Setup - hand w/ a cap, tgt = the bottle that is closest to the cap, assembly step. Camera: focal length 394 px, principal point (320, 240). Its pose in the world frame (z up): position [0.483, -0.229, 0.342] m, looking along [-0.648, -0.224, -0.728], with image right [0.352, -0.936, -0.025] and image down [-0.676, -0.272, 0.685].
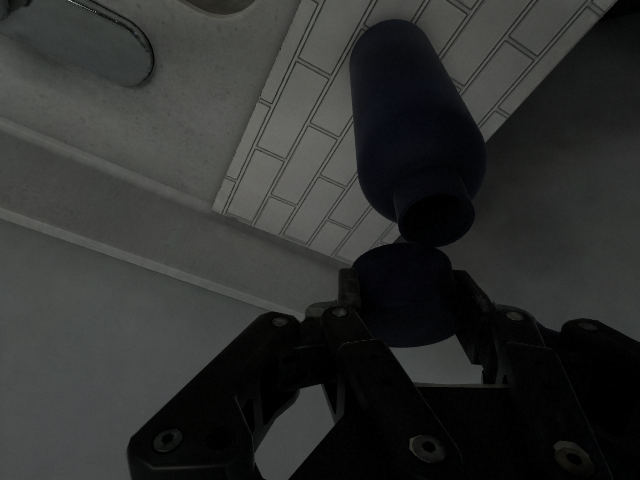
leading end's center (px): (399, 269)
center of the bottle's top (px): (435, 221)
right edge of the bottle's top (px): (475, 212)
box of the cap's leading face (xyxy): [350, 241, 450, 292]
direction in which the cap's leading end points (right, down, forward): [0.03, -0.81, 0.58]
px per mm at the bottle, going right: 2.1
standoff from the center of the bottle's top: 31.6 mm
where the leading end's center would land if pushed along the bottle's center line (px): (391, 221)
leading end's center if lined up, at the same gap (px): (449, 269)
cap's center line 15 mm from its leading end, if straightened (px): (404, 297)
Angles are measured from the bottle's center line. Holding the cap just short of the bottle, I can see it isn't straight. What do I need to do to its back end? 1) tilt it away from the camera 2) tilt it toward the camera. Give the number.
2
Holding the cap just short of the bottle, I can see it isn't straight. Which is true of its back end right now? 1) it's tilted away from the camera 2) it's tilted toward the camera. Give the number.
1
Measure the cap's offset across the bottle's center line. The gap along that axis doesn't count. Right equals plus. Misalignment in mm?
-20.4 mm
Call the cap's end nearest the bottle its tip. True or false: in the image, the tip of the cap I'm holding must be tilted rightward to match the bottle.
False
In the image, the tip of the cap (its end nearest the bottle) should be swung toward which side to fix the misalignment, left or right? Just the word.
left
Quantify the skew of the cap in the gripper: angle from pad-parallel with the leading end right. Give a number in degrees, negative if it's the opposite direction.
0
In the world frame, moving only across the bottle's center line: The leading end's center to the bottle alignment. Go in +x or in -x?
+x
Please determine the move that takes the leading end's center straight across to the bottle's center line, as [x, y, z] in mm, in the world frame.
[8.3, -19.6, 0.0]
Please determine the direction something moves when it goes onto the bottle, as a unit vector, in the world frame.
[0.00, 0.00, -1.00]
